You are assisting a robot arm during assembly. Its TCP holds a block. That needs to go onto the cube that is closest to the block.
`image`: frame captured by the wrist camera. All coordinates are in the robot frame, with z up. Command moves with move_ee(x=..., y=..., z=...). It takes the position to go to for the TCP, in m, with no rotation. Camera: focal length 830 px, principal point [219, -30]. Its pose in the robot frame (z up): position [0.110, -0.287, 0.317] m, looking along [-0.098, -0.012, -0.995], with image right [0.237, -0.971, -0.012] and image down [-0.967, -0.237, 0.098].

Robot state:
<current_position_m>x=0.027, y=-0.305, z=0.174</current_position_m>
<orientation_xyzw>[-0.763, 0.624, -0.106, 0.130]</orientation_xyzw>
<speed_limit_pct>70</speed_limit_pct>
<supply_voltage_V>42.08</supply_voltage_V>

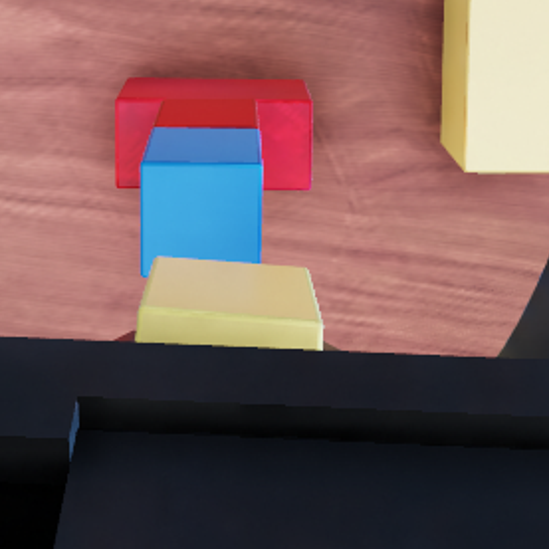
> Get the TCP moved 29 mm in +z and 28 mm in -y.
move_ee(x=0.027, y=-0.333, z=0.203)
